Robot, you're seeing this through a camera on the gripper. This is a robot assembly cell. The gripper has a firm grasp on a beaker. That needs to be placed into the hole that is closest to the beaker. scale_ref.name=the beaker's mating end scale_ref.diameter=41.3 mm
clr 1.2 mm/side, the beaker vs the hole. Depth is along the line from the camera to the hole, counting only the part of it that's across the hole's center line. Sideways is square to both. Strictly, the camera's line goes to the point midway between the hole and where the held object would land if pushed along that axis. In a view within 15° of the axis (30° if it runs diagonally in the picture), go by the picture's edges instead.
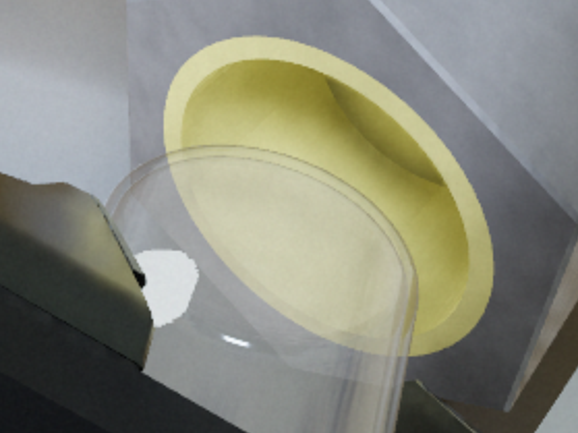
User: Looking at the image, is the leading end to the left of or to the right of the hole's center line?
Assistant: Left

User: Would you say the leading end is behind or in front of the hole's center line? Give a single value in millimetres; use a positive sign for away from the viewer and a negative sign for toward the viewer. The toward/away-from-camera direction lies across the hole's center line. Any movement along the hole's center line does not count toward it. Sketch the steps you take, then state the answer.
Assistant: Leading end at (262, 245), hole at (313, 206)
Gap along the axis ≈ 7.5 mm
Pushed straight in, it lands at (294, 212)
Its miss has a component of 17.6 px away from the viewer
Scale that way ≈ 4.65 px/mm
Offset = 17.6 / 4.65 = 3.8 mm
Final answer: 3.8

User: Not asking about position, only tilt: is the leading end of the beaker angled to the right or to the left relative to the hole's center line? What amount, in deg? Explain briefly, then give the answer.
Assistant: Leading end at (262, 245)
20 mm back along its center line: (219, 375)
If it were straight, that would be at (165, 347)
The difference has a component of 58.6 px to the right
At about 8.67 px/mm, that's 58.6 / 8.67 = 6.8 mm
Its tail end leans asin(6.8 / 20) = 20° that way, so its leading end points to the left
Final answer: 20° left
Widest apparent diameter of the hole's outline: 342 px
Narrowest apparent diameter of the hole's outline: 209 px
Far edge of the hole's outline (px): (249, 273)
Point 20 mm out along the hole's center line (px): (222, 303)
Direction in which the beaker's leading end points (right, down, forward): [0.27, -0.68, 0.68]
